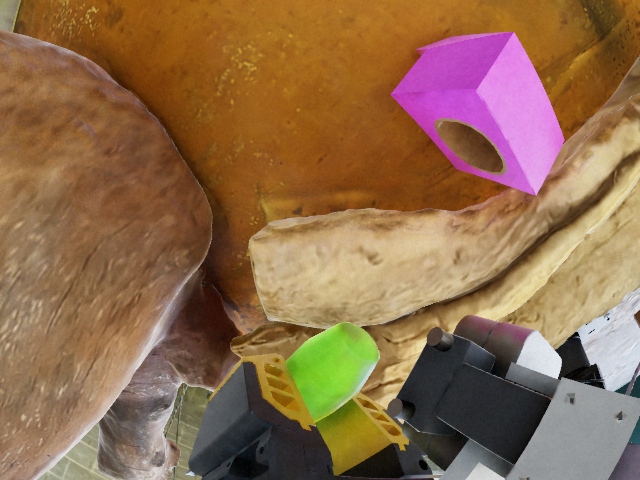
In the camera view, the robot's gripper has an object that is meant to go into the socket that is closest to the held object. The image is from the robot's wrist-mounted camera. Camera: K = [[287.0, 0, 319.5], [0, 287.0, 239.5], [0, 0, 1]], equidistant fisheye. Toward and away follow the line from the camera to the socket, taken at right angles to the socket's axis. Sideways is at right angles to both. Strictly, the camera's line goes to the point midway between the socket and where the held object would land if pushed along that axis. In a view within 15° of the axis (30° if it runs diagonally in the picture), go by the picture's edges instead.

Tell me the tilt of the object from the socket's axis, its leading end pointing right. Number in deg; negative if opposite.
4

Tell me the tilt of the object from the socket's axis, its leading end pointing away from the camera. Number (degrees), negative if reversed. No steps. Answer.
-7

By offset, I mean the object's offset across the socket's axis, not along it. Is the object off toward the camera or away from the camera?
toward the camera

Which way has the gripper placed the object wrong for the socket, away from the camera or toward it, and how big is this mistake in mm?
Toward the camera, 16.8 mm.
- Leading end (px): (361, 339)
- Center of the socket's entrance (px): (470, 147)
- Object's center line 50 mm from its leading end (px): (298, 395)
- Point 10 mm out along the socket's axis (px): (460, 162)
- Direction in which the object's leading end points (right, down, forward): [0.60, -0.75, -0.28]
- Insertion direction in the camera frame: [0.59, -0.79, -0.15]
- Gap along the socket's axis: 104.2 mm
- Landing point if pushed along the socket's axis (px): (501, 152)
